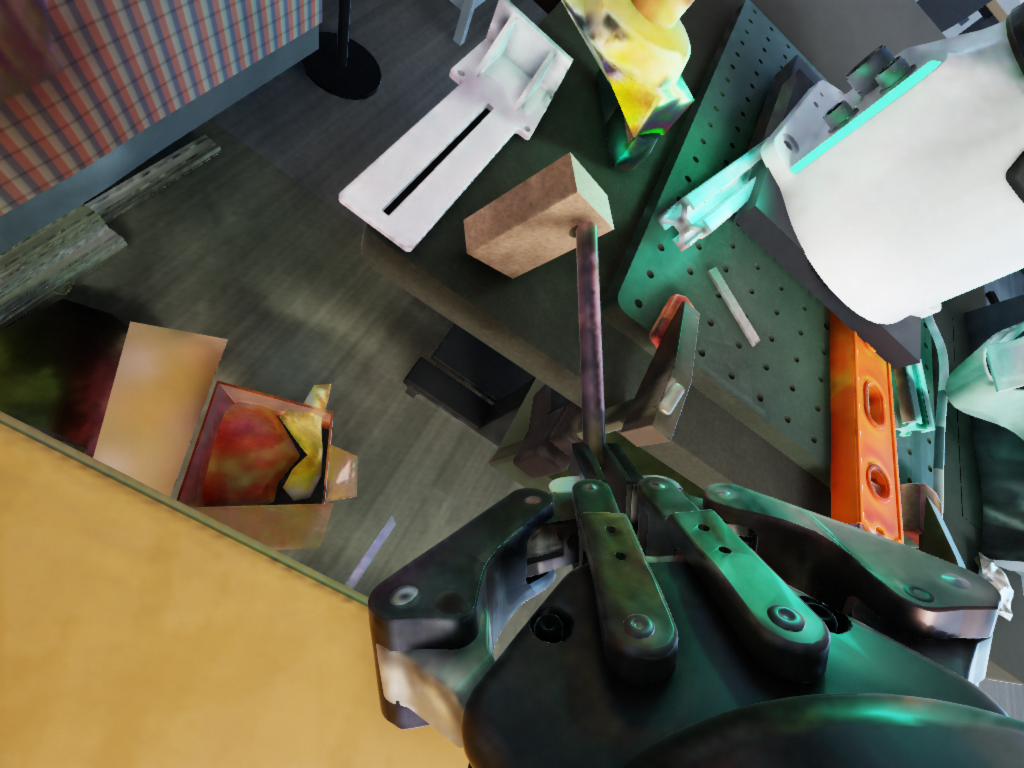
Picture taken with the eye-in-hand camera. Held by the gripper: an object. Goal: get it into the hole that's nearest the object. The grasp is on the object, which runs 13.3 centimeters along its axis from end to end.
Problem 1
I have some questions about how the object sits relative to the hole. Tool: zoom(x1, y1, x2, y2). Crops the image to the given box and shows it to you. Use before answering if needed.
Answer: zoom(530, 180, 640, 290)
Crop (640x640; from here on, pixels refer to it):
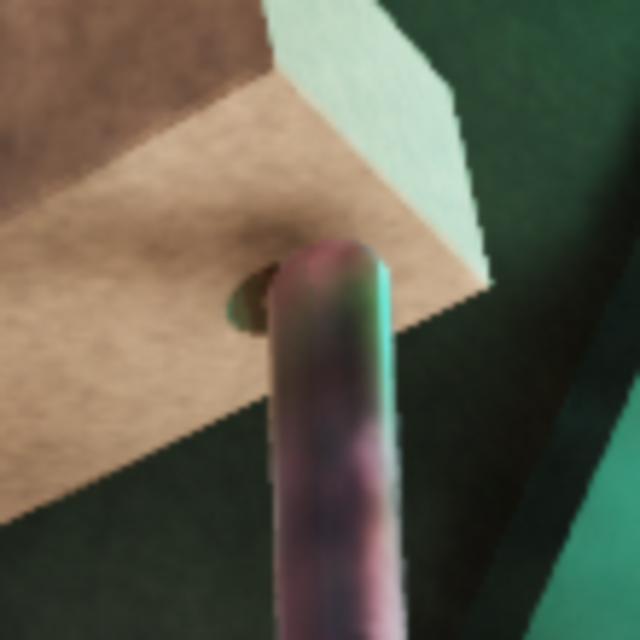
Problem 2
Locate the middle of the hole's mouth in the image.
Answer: (291, 297)
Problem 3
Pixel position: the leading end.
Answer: (328, 261)
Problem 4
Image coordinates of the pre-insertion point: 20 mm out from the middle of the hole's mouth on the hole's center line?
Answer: (332, 521)
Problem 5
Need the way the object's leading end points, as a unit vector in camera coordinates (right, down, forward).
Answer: [-0.01, -0.99, 0.13]
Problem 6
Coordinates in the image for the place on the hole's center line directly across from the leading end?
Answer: (297, 333)
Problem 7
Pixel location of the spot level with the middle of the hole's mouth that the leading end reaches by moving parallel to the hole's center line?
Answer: (321, 223)
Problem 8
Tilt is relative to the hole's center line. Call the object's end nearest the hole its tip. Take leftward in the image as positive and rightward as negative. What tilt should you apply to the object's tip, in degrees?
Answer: 8°
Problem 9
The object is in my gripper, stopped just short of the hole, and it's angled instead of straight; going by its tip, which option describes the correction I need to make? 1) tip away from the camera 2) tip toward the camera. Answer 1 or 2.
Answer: 1
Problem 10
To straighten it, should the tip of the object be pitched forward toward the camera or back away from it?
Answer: The tip should be pitched back away from the camera.
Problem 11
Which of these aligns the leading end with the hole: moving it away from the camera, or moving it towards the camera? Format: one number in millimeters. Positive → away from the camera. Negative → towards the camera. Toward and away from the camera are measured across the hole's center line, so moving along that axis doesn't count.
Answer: 8.5
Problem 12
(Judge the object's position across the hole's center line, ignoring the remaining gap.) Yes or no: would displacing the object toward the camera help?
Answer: No
